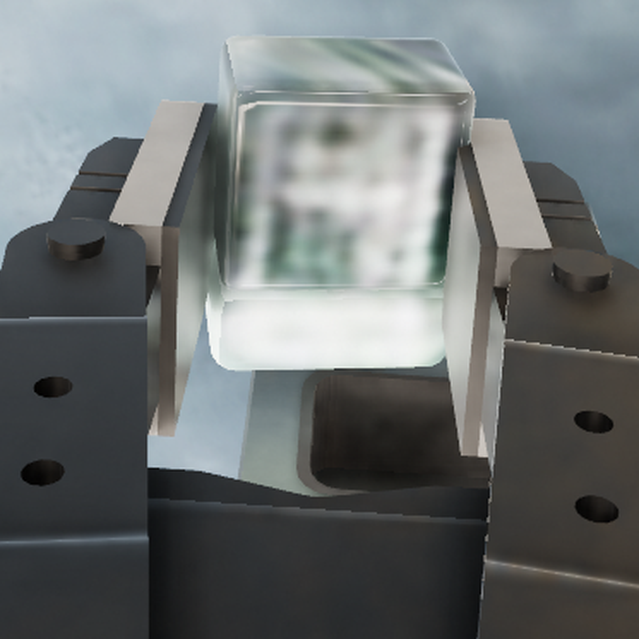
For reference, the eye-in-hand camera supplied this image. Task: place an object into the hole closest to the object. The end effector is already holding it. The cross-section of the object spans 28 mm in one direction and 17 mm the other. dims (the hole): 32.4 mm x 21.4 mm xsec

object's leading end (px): (322, 336)
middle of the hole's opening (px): (445, 435)
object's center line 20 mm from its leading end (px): (335, 188)
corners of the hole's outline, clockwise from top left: (314, 373), (567, 390), (594, 506), (308, 486)
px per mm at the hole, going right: 8.3
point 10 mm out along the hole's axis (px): (452, 366)
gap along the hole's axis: 11 mm
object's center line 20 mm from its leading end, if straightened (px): (331, 188)
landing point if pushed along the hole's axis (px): (317, 414)
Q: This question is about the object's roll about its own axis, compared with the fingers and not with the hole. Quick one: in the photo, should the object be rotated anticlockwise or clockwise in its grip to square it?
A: It should be rotated clockwise in its grip.
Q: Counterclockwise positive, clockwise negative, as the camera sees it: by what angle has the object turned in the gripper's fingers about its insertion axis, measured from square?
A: 10°
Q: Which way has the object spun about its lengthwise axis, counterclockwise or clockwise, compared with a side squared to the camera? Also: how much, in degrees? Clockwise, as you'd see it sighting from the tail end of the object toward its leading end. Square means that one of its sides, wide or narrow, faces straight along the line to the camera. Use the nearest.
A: 11° counterclockwise
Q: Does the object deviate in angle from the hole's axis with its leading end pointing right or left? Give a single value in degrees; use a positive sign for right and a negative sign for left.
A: -1
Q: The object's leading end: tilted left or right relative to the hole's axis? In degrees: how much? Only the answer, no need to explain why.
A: 1° left
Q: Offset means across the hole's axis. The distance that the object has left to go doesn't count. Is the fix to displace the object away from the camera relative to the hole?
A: No
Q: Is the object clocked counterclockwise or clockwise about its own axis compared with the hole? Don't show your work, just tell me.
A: counterclockwise
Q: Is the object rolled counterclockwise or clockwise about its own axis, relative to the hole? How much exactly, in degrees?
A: 10° counterclockwise
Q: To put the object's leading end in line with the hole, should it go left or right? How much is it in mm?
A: 16 mm right
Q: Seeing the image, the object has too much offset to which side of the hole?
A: The left
